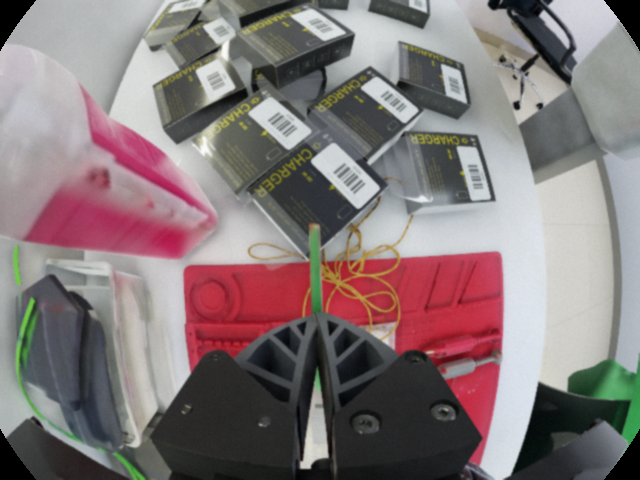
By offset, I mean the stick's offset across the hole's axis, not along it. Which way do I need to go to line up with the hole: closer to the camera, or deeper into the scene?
Closer to the camera.
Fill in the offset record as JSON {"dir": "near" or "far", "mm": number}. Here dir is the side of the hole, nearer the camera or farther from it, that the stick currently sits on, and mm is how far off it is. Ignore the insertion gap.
{"dir": "far", "mm": 8.9}
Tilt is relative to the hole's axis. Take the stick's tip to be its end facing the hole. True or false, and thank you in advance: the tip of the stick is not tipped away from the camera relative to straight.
False
